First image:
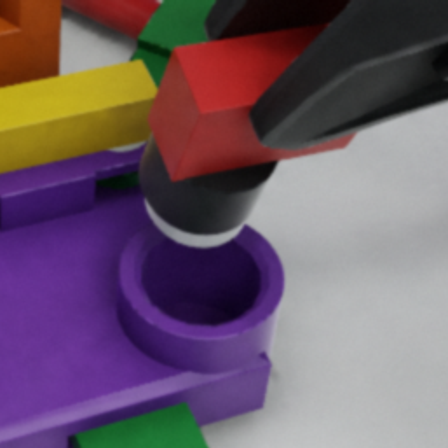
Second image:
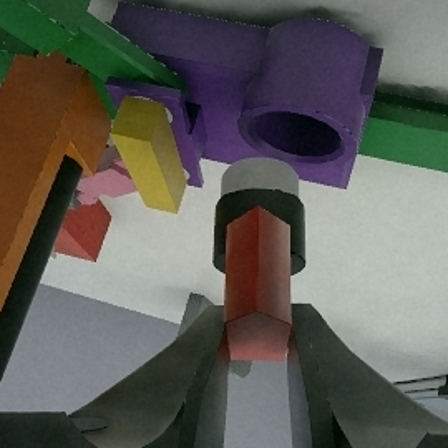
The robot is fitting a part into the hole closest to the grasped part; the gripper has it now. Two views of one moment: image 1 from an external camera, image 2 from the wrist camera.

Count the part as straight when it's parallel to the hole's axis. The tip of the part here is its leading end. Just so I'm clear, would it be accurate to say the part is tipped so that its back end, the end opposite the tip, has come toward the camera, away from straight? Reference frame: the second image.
Yes

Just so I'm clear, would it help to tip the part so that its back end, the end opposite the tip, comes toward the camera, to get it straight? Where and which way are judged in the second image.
No

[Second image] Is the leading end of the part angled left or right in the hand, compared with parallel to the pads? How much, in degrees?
0°

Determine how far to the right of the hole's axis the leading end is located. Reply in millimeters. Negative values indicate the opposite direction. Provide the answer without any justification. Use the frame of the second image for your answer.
-7

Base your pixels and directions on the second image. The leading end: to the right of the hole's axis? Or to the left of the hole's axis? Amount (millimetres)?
Left, 7 mm

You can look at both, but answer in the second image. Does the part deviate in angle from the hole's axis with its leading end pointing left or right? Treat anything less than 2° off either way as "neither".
Left

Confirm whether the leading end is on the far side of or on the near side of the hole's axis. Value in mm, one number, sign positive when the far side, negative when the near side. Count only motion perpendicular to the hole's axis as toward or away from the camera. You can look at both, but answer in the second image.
1

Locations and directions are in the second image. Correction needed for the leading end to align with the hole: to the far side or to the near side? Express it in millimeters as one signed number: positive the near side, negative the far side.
1
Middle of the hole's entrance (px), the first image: [201, 272]
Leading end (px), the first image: [194, 206]
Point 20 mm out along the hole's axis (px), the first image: [210, 206]
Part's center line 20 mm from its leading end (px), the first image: [218, 152]
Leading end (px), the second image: [260, 174]
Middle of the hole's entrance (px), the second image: [295, 139]
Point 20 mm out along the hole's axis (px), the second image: [278, 203]
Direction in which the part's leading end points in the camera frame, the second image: [0.04, -0.91, 0.42]
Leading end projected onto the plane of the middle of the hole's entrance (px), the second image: [271, 134]
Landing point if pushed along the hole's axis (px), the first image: [188, 248]
